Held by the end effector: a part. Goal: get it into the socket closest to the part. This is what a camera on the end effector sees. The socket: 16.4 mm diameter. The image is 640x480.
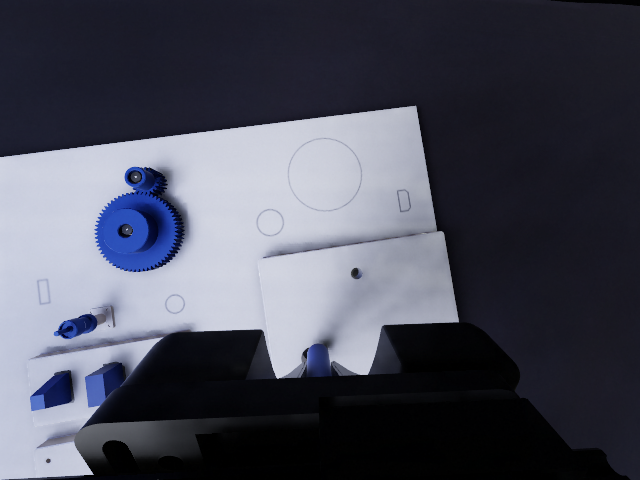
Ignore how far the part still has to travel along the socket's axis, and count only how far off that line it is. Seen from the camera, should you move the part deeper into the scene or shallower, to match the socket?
Deeper

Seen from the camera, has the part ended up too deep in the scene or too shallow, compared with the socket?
Too shallow

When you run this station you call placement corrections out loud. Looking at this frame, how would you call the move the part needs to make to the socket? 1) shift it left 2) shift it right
1
